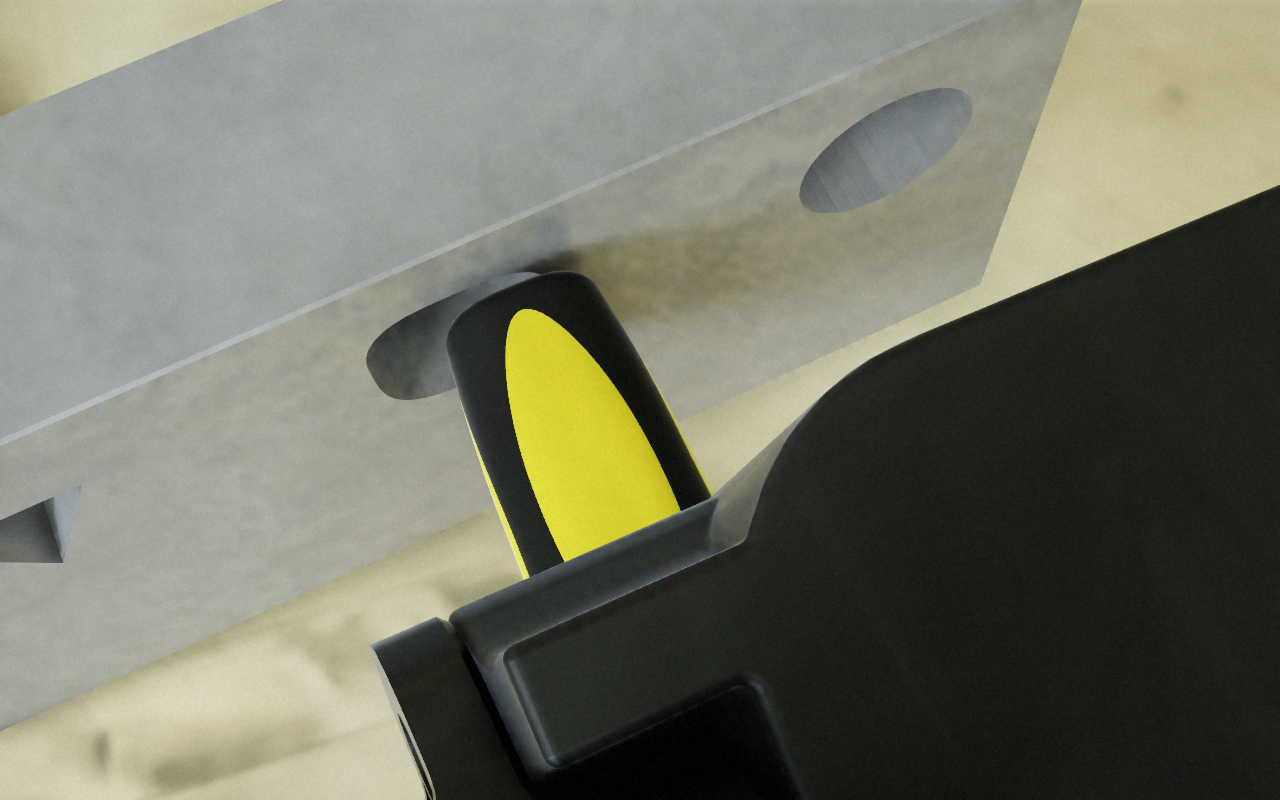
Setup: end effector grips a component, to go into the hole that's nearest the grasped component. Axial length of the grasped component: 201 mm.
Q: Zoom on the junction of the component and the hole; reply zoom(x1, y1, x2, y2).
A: zoom(250, 60, 840, 650)
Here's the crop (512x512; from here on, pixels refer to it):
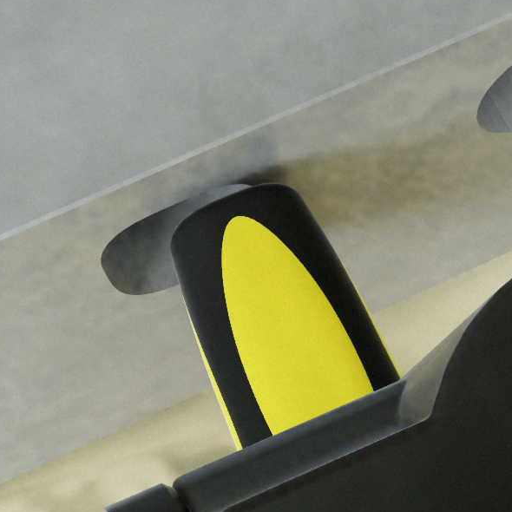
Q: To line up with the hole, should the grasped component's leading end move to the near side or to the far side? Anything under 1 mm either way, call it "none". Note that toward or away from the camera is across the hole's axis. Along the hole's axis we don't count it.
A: far side
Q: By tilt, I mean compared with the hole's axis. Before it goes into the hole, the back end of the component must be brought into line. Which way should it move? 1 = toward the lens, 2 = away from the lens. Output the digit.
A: 2
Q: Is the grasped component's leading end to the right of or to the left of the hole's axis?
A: right
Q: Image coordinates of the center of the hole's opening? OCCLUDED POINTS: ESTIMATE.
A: [187, 242]
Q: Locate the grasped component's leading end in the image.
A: [232, 219]
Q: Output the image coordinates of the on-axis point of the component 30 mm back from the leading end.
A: [304, 379]
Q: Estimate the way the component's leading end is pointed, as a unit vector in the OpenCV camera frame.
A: [-0.39, -0.82, 0.41]
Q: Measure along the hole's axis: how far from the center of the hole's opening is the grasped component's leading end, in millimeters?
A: 1.7 mm
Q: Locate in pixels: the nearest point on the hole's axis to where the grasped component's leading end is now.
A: [191, 250]
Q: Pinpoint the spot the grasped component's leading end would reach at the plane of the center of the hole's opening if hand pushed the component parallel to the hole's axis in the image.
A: [228, 210]
